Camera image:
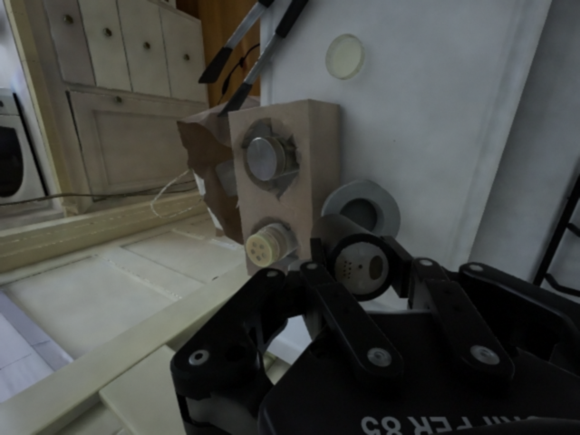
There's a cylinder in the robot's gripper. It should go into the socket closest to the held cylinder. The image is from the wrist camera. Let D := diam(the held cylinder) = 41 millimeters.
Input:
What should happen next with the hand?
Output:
Tilt the cylinder's back end 4° left, pivoting on its leading end. Move the cylinder 26 mm right and 13 mm up in the image. Then push it straight in.
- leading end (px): [333, 236]
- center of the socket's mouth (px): [361, 220]
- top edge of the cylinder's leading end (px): [333, 213]
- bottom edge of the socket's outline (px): [360, 243]
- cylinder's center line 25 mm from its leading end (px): [338, 242]
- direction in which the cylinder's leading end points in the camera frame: [0.02, -0.12, 0.99]
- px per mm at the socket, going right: 1.1
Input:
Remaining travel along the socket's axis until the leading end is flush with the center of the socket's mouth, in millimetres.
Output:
Unclear from nearly end-on: roughly 0 to 19 mm. A side view would settle it.
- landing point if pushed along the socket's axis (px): [332, 234]
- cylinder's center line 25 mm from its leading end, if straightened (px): [335, 241]
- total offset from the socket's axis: 29 mm
